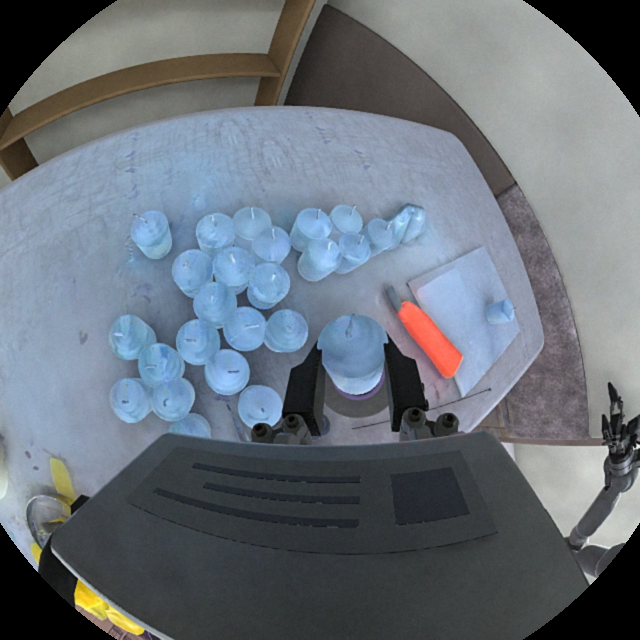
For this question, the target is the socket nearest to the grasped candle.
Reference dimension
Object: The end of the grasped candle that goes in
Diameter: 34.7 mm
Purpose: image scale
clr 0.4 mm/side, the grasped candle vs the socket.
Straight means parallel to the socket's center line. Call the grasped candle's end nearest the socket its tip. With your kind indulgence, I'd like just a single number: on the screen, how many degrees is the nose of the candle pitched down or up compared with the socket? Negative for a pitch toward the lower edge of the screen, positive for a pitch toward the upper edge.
-14.3°
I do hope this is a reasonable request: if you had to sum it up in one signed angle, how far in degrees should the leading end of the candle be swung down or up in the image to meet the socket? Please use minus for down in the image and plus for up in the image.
+14.3°
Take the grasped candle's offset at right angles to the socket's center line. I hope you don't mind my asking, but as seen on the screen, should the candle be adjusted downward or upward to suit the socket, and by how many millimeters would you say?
Upward, 3 mm
